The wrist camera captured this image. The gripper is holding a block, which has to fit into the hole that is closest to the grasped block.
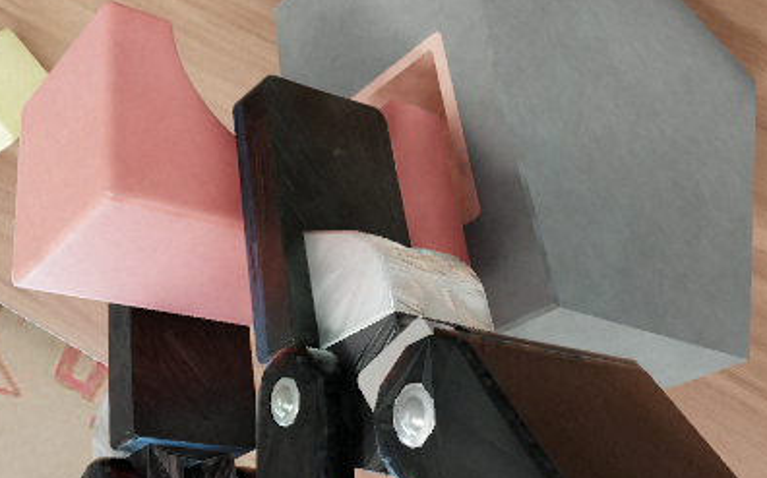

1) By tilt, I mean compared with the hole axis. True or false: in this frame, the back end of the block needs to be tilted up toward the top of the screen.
True
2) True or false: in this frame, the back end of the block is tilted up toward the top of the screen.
False
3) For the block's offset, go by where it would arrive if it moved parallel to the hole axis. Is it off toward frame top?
No
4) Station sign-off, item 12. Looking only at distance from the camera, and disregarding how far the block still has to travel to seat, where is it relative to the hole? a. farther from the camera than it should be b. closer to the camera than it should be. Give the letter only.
b
